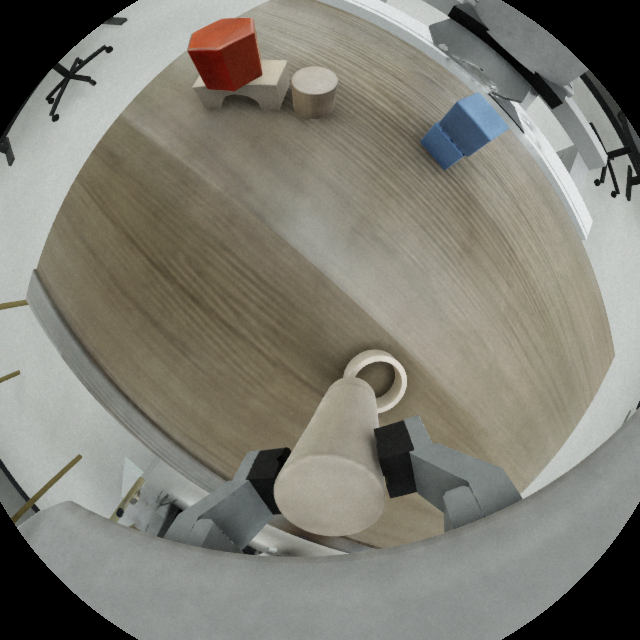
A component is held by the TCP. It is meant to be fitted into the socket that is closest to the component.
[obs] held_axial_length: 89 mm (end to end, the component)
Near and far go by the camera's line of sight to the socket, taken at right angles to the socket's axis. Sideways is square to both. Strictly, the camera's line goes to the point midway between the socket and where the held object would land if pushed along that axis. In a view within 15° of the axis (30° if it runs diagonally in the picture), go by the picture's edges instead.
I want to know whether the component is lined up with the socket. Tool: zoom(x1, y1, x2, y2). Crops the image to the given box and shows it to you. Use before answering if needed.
zoom(230, 340, 490, 600)
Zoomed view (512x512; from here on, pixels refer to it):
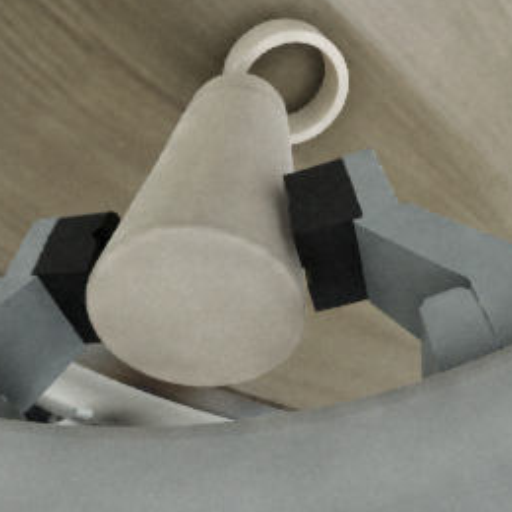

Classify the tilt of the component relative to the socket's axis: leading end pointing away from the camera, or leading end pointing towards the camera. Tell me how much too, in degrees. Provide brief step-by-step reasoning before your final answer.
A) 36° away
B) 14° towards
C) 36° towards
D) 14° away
Leading end at (236, 120)
50 mm back along its center line: (222, 194)
If it were straight, that would be at (273, 227)
The difference has a component of 46.0 px towards the camera
At about 3.75 px/mm, that's 46.0 / 3.75 = 12.3 mm
Its back end leans asin(12.3 / 50) = 14° that way, so its leading end points away from the camera
=> D

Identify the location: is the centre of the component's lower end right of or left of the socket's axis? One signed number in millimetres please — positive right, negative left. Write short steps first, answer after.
Leading end at (236, 120), socket at (290, 90)
Gap along the axis ≈ 13.1 mm
Pushed straight in, it lands at (230, 102)
Its miss has a component of 59.2 px left
Scale that way ≈ 3.15 px/mm
Offset = 59.2 / 3.15 = 18.8 mm
=> -18.8

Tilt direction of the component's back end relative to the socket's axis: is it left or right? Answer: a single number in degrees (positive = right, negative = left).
-7
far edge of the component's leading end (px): (256, 163)
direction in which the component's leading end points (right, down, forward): [0.17, 0.02, 0.99]
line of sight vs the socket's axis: 28°
